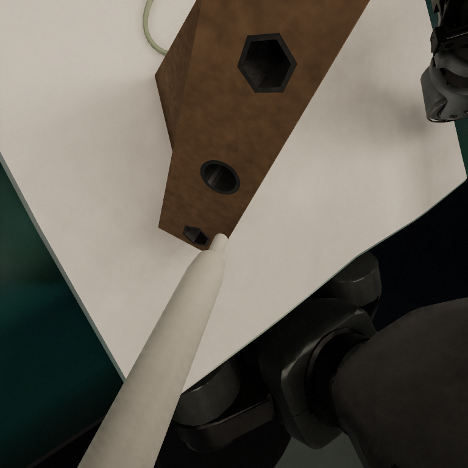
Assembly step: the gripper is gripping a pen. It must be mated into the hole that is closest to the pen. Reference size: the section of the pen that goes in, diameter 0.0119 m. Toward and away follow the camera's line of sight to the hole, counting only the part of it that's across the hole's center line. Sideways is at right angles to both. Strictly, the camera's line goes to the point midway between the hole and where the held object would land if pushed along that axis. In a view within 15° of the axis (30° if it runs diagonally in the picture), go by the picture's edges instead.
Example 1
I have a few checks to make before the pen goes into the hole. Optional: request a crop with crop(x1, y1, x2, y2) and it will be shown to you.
crop(120, 110, 360, 350)
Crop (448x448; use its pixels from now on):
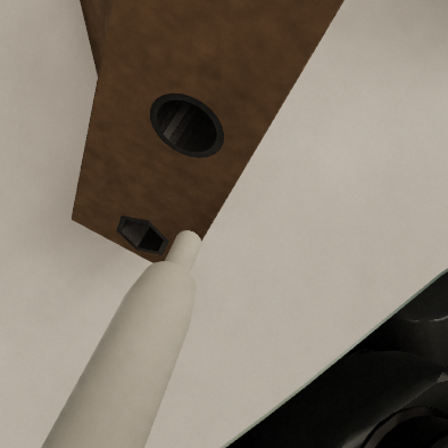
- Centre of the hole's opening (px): (186, 127)
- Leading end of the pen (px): (188, 241)
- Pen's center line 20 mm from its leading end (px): (159, 305)
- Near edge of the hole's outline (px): (197, 106)
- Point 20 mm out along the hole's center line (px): (146, 190)
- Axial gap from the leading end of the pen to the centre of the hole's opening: 2.50 cm
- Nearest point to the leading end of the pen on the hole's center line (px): (135, 207)
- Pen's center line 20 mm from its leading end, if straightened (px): (144, 325)
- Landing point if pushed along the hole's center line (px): (232, 158)
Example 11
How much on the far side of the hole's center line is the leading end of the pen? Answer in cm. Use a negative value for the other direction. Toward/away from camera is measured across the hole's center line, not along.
0.10
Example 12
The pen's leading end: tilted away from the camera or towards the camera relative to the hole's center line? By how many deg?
21° away
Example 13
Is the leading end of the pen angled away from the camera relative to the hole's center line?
Yes
